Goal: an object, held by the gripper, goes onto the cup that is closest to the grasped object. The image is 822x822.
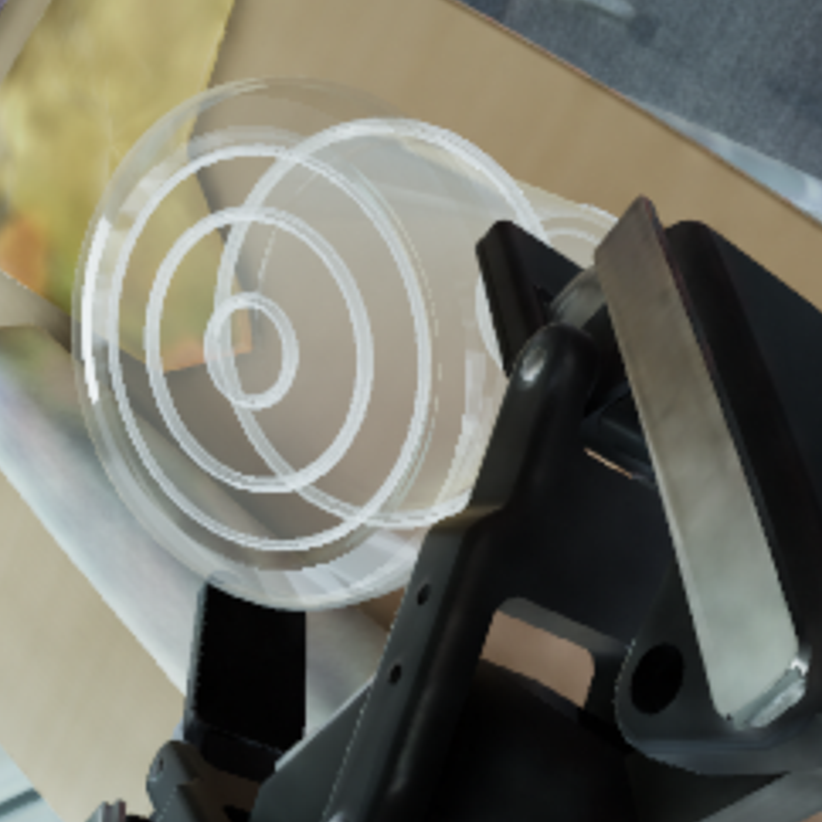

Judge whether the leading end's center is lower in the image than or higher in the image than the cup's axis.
lower

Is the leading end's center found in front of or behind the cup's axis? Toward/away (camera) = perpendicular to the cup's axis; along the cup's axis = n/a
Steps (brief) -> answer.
Leading end at [277, 345], cup at [368, 325]
Gap along the axis ≈ 47.3 mm
Pushed straight on, it lands at [411, 328]
Its miss has a component of 42.5 px toward the viewer
Scale that way ≈ 3.83 px/mm
Offset = 42.5 / 3.83 = 11.1 mm
Answer: in front

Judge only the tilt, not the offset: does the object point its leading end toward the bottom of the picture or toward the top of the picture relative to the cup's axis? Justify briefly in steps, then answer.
Leading end at [277, 345]
10 mm back along its center line: [242, 352]
If it were straight, that would be at [242, 350]
The difference has a component of 1.6 px toward the bottom of the picture
At about 5.78 px/mm, that's 1.6 / 5.78 = 0.3 mm
Its back end leans asin(0.3 / 10) = 2° that way, so its leading end points toward the top of the picture
Answer: up

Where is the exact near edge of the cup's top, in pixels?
[560, 301]

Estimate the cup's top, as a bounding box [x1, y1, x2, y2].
[212, 118, 561, 526]

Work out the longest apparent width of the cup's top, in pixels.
409 px

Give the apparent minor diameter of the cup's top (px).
344 px

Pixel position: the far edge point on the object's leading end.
[99, 367]

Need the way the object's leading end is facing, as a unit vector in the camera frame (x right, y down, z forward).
[0.53, -0.11, 0.84]
